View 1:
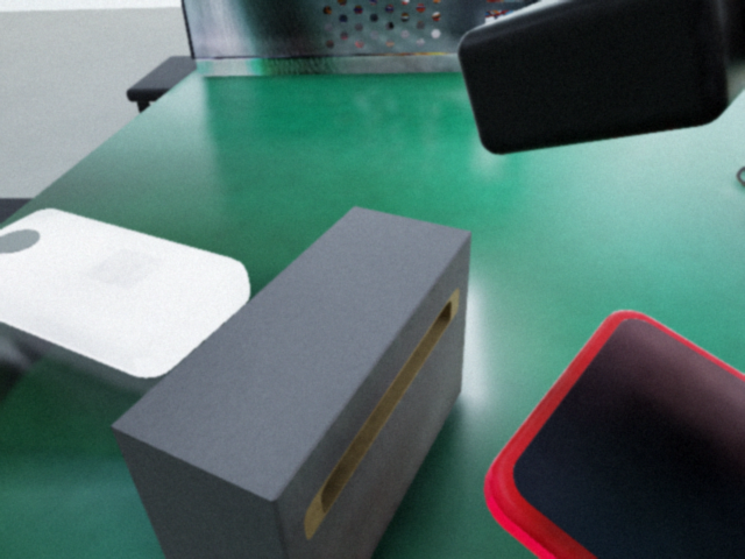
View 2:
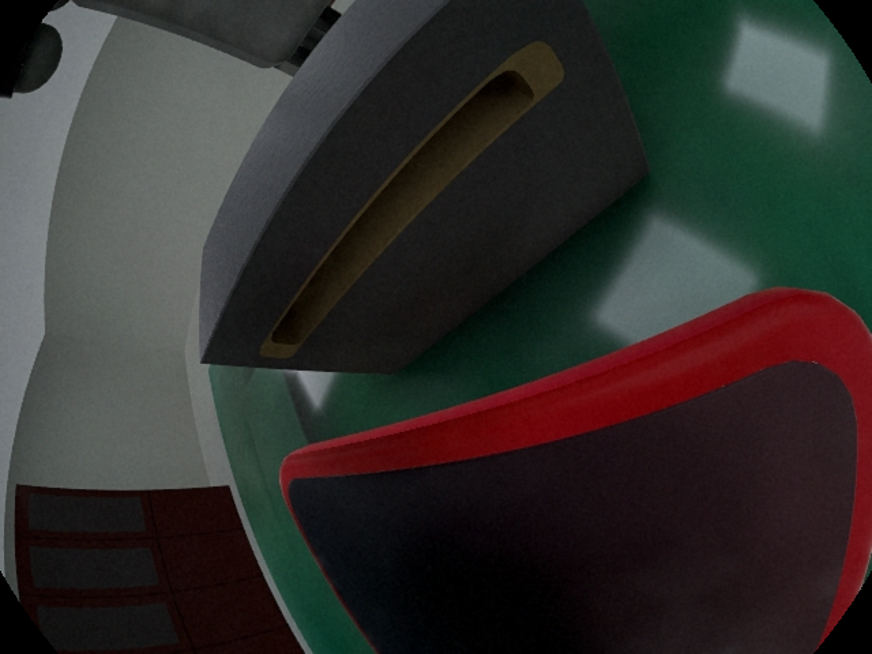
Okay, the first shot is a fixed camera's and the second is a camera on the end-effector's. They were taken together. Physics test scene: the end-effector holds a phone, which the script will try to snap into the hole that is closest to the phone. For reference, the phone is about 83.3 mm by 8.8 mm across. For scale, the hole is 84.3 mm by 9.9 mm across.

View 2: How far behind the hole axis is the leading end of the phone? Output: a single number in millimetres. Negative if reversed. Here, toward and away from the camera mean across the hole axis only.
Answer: -14.8
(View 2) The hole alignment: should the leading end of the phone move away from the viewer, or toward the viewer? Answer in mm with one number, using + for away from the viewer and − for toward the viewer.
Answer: +14.8
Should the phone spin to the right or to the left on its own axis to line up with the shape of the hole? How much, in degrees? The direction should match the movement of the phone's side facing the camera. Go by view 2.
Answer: 2° right
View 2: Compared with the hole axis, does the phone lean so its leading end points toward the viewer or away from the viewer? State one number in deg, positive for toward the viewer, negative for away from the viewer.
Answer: +19
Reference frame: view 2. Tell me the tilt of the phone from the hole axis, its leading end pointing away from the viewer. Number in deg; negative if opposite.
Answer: -19
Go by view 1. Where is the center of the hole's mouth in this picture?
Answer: [397, 389]
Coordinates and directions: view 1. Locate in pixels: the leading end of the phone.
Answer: [554, 383]
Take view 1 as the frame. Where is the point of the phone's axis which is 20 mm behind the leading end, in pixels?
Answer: [623, 432]
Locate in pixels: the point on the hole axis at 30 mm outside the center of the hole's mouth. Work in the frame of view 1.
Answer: [497, 423]
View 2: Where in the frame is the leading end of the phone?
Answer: [436, 414]
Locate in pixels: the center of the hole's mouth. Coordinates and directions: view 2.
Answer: [369, 235]
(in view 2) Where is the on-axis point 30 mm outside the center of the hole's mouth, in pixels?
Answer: [418, 366]
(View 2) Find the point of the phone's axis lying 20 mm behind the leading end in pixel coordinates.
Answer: [499, 562]
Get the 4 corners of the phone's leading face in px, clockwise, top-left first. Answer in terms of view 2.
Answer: [272, 457], [308, 443], [782, 271], [821, 270]
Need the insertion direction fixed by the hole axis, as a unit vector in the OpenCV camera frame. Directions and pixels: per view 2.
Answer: [-0.36, -0.83, 0.43]
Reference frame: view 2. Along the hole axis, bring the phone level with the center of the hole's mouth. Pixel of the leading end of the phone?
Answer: [349, 180]
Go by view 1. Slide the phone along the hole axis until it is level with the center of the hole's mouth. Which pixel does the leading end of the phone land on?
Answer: [410, 340]
